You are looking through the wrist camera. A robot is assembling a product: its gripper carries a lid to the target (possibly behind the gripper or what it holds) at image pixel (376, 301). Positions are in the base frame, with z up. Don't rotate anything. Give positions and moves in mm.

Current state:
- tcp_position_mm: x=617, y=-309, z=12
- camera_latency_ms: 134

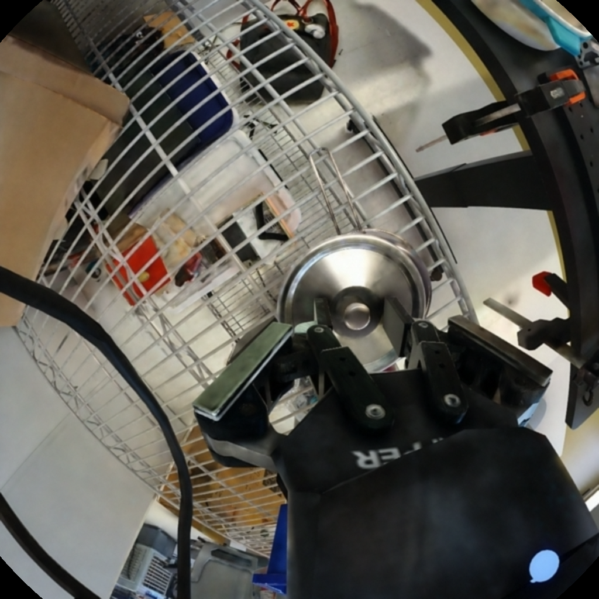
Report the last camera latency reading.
134 ms
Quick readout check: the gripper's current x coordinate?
617
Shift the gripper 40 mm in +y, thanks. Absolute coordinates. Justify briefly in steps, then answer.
Now at x=617, y=-309, z=12
Move by x=0, y=40, z=0
x: 617 + 0 = 617
y: -309 + 40 = -269
z: 12 + 0 = 12
So: x=617, y=-269, z=12
